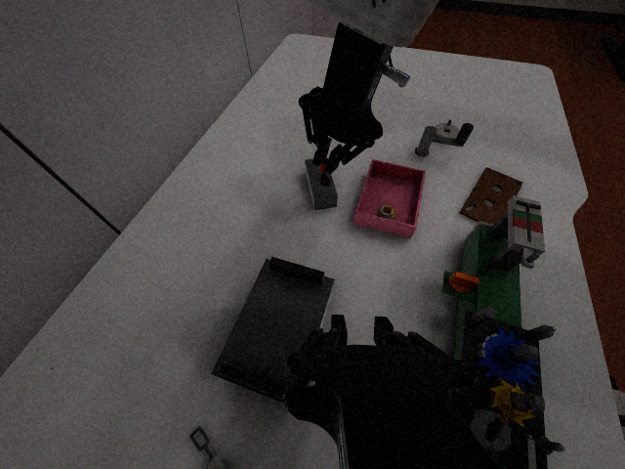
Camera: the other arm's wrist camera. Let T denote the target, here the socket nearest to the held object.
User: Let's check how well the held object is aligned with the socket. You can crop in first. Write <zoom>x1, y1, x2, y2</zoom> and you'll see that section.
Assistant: <zoom>260, 120, 360, 220</zoom>
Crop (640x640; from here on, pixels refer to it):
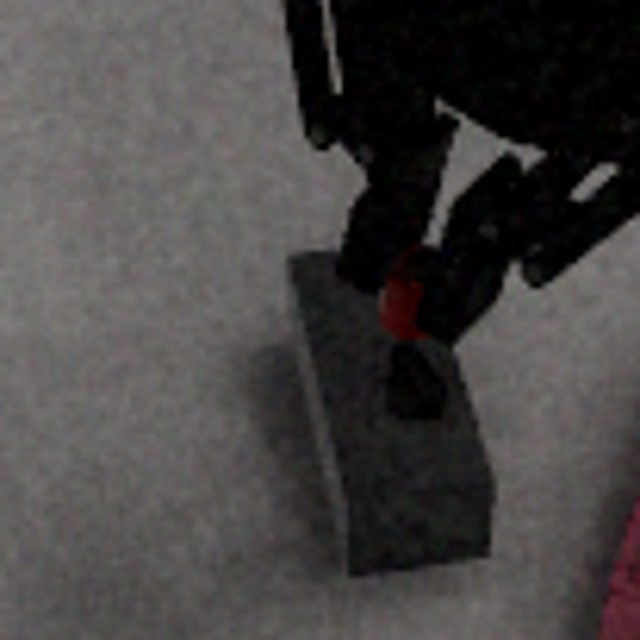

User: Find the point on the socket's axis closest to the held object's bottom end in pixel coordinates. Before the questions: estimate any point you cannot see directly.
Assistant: (415, 288)

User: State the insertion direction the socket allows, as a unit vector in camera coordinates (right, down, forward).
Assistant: [0.01, 0.54, 0.84]

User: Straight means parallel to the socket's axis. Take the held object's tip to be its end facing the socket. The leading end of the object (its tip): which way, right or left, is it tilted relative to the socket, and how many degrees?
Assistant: Left, 8.4°

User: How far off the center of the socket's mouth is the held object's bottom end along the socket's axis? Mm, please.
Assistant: 25.5 mm

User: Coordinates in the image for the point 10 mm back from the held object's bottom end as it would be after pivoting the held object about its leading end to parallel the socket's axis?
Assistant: (405, 258)

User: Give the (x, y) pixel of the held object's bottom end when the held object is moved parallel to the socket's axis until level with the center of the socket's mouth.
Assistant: (402, 389)

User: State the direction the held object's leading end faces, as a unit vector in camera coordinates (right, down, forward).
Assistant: [-0.13, 0.44, 0.89]

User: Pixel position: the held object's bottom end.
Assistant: (404, 297)

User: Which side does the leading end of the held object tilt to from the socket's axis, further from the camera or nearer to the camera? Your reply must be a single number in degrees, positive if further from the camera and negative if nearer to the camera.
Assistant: 6.1

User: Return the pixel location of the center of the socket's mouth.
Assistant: (412, 380)

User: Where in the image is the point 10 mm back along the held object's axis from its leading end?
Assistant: (412, 262)
